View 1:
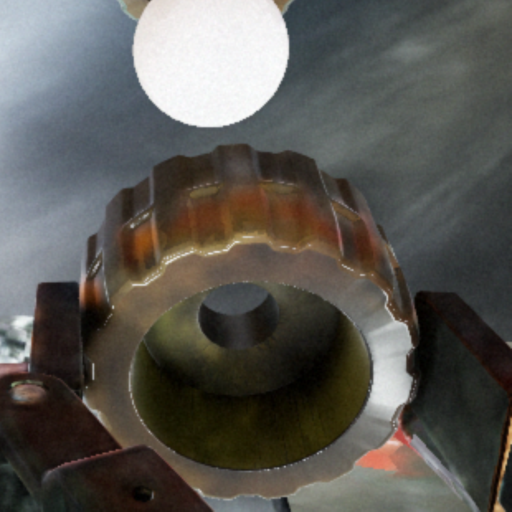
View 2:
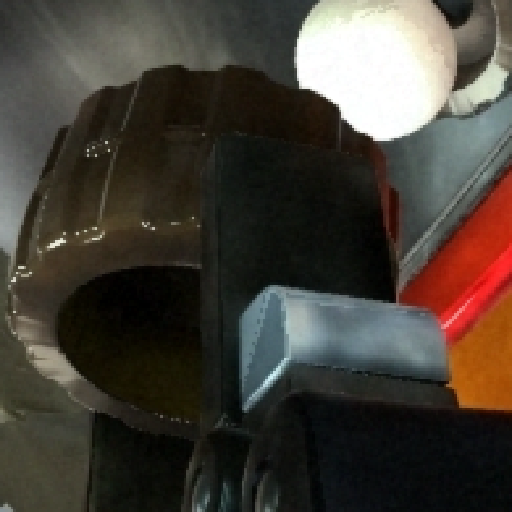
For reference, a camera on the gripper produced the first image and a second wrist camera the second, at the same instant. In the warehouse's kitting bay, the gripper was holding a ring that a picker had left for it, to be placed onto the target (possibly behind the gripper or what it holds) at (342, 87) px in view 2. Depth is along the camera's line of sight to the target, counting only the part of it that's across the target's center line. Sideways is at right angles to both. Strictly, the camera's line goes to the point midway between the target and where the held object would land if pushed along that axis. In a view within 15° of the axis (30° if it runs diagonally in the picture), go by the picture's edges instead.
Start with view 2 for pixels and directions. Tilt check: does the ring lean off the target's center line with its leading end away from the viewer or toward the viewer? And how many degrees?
away, 7 degrees
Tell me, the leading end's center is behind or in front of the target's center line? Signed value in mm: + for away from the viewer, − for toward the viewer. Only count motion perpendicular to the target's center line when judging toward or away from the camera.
4.4
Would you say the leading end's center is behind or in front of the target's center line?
behind
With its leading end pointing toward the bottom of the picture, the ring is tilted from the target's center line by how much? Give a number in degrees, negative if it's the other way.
-27
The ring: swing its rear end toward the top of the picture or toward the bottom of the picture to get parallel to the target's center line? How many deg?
up, 27 degrees
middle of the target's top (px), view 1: (209, 107)
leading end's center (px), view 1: (232, 280)
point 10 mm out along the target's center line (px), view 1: (209, 140)
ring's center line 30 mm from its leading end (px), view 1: (248, 375)
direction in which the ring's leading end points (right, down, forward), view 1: [0.05, -0.46, 0.89]
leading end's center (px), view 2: (220, 205)
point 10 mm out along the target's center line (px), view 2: (322, 104)
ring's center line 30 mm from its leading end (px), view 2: (192, 346)
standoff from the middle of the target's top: 46.6 mm
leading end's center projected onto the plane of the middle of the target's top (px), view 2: (336, 106)
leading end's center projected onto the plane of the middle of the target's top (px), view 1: (231, 105)
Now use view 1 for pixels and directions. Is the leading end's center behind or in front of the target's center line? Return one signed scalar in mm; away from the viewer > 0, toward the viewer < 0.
-0.4
